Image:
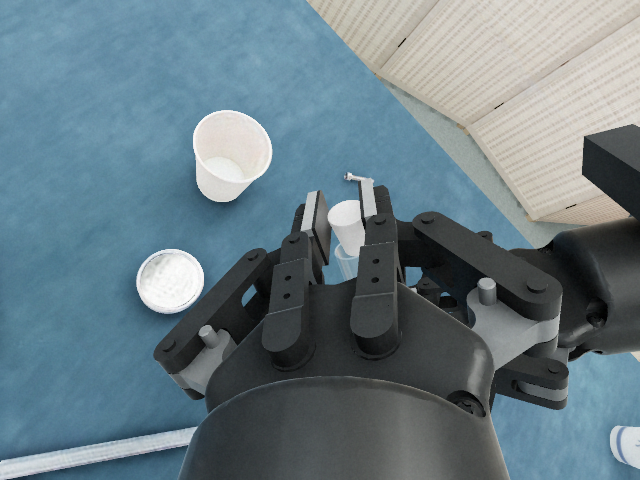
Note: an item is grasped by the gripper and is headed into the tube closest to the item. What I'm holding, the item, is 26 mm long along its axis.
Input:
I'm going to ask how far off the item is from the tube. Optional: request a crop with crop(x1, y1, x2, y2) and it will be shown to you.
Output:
crop(290, 170, 400, 280)
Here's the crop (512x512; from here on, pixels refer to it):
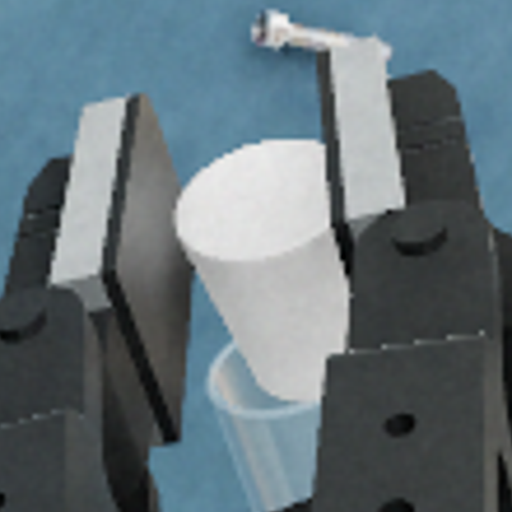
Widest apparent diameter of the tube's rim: 146 px
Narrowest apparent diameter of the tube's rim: 81 px
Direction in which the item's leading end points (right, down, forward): [0.29, 0.71, 0.64]
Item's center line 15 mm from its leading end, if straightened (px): [283, 258]
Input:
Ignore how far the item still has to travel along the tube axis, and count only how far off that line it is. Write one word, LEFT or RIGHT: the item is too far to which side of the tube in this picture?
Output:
RIGHT
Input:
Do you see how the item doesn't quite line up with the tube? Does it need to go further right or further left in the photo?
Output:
It needs to go further left.
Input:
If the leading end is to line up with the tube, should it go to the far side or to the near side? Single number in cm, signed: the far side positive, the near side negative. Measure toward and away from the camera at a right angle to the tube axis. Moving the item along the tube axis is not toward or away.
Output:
0.8
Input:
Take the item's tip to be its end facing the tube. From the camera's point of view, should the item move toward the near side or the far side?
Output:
Toward the far side.
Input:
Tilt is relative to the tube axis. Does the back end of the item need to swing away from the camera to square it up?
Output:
Yes
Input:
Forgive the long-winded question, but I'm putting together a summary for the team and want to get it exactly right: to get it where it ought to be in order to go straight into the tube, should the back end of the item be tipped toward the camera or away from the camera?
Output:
Away
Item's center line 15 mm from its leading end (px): [286, 269]
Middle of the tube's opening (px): [285, 360]
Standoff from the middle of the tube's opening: 0.4 cm
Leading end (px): [316, 360]
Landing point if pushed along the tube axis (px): [324, 386]
